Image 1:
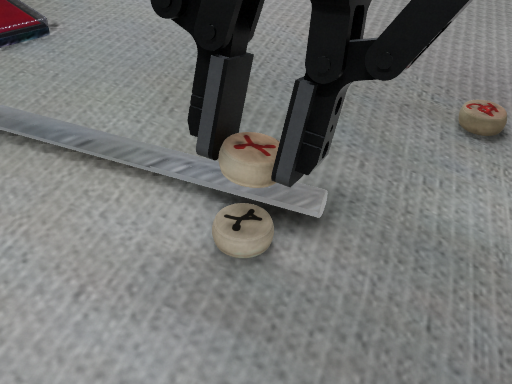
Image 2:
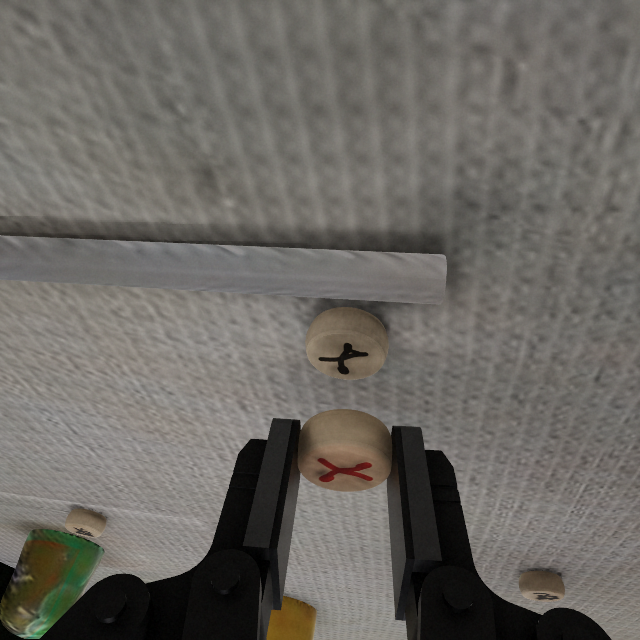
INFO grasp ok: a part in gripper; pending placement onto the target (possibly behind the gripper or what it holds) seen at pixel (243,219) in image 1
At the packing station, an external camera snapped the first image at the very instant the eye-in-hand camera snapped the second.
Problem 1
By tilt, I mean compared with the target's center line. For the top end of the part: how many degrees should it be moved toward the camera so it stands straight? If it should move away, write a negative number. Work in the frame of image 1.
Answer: +3°
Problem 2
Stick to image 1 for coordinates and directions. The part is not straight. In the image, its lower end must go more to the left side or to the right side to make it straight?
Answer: right
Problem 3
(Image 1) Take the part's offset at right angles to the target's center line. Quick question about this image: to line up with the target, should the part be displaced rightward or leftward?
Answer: It should be displaced leftward.
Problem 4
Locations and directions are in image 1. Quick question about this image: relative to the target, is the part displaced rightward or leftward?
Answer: It's displaced rightward.
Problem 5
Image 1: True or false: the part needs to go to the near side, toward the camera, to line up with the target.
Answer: False
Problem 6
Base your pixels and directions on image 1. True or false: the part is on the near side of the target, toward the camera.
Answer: True
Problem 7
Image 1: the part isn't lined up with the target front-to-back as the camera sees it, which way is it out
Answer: forward, toward the camera
